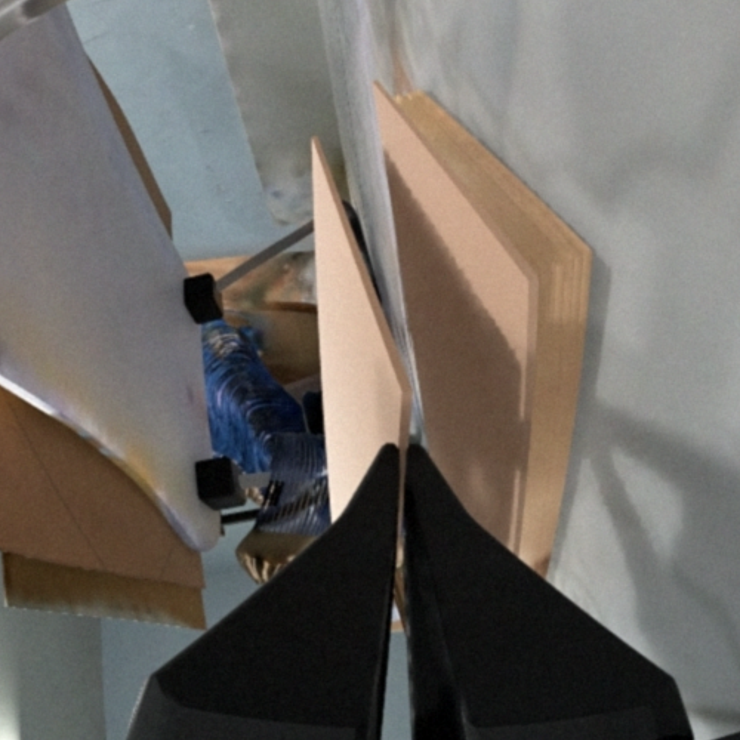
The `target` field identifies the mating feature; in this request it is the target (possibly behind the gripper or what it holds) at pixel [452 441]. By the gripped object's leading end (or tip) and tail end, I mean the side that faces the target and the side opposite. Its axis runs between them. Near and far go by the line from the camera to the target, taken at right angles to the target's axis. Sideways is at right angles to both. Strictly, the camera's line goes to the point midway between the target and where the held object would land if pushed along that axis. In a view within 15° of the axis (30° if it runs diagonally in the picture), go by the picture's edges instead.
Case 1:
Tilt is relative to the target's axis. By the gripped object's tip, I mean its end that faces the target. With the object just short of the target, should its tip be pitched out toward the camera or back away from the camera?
Out toward the camera
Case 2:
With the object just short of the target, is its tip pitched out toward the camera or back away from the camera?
Back away from the camera
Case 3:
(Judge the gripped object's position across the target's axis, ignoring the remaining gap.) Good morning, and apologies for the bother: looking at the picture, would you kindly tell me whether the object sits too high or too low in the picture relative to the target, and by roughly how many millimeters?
Too low, by 13.6 mm
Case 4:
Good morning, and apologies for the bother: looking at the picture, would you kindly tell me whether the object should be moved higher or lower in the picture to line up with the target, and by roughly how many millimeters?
Higher, by 13.6 mm
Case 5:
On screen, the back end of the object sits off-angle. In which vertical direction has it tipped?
Up
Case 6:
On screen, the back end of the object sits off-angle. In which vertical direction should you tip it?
Down
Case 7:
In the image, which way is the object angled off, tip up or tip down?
Tip down
